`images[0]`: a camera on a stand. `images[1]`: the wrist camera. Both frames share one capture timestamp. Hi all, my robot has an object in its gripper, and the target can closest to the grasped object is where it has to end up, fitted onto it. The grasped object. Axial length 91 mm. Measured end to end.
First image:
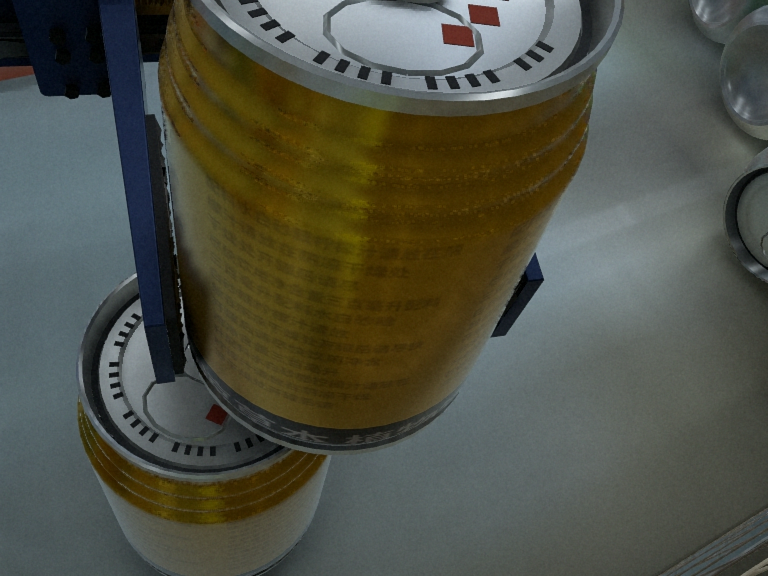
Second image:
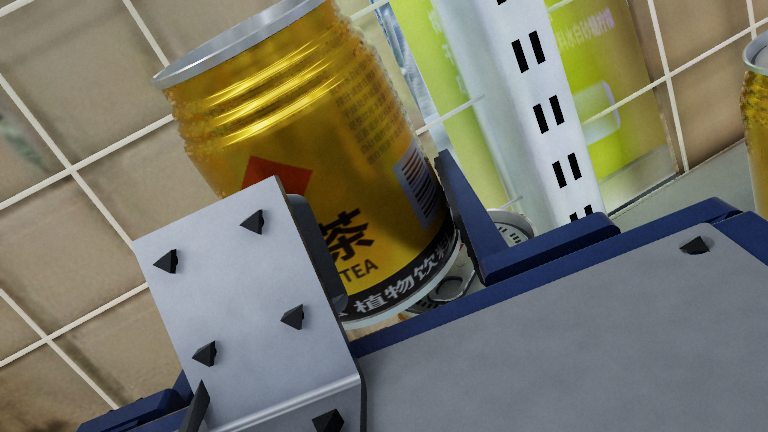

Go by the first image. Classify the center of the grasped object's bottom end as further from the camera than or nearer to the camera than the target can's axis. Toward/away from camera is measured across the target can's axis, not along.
Further
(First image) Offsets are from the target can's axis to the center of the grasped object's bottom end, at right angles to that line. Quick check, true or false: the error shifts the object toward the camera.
False
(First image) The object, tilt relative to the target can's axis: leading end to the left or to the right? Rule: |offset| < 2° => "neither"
neither
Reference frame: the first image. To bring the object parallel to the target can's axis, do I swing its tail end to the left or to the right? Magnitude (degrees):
0°
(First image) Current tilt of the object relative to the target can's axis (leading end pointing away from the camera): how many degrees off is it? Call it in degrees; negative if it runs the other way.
-2
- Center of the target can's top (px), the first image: (211, 353)
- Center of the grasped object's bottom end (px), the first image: (334, 320)
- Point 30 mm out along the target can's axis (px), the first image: (207, 281)
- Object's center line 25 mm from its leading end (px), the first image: (347, 254)
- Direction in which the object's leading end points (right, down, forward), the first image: [-0.16, 0.57, 0.81]
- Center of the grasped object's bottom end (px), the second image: (377, 263)
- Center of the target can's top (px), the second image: (457, 255)
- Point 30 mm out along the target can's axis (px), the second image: (425, 188)
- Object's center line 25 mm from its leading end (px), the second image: (346, 209)
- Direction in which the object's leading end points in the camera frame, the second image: [0.43, 0.78, 0.46]
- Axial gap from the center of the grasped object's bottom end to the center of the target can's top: 9.8 mm
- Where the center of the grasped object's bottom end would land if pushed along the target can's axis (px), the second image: (388, 282)
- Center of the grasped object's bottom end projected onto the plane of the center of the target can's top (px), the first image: (330, 341)
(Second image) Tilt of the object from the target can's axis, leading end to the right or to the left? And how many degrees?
1° right
